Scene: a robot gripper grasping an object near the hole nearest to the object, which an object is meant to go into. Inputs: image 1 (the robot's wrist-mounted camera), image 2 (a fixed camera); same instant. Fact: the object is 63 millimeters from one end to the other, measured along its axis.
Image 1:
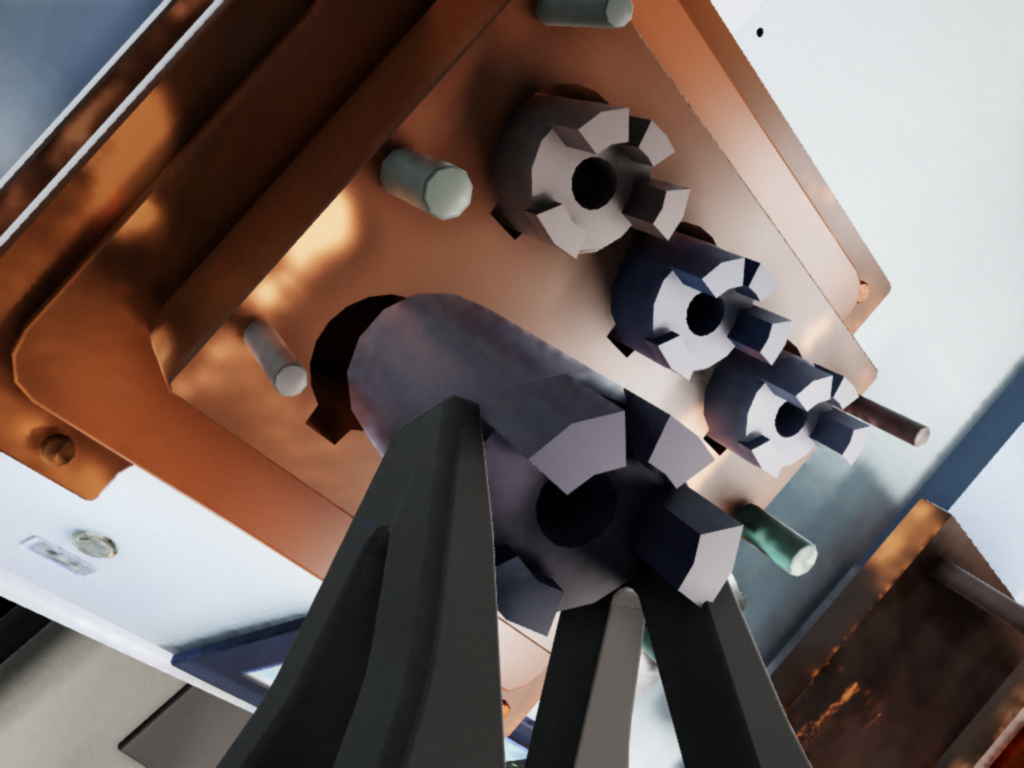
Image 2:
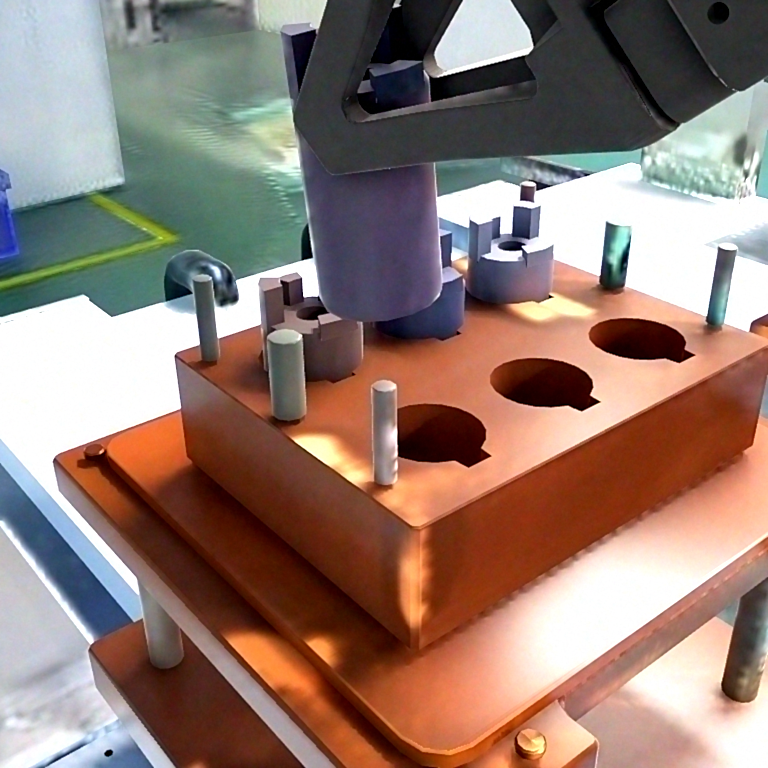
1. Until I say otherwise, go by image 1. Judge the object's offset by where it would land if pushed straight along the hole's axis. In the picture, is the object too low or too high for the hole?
It's too high in the picture.
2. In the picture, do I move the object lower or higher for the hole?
Move it lower in the picture.
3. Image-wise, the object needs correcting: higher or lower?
Lower
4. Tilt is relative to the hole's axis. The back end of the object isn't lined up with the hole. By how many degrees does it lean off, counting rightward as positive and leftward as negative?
-4°
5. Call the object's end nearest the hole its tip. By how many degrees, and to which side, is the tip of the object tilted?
4° to the right
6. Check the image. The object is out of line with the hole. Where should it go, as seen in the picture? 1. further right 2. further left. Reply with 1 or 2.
1
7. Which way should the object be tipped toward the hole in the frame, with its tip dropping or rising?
rising
